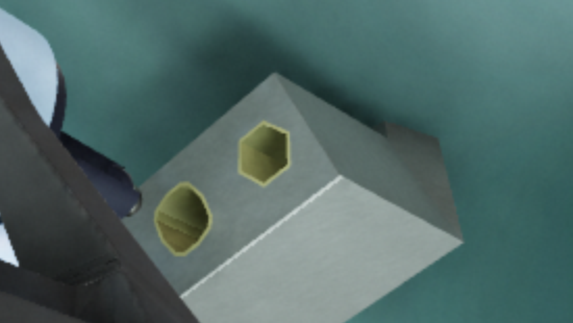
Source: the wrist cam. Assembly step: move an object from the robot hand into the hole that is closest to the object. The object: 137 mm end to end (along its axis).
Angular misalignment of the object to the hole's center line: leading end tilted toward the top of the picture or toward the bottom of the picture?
down
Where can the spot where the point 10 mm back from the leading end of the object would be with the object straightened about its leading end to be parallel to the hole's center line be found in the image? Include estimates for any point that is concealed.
(103,190)
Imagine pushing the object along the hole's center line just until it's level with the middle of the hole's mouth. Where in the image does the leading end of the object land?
(173,221)
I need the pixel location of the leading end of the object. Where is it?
(136,205)
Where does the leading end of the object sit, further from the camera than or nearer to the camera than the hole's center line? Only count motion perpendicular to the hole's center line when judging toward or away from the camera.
further
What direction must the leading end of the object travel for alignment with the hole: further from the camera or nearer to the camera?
nearer
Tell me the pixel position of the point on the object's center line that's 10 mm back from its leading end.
(104,187)
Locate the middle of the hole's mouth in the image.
(182,218)
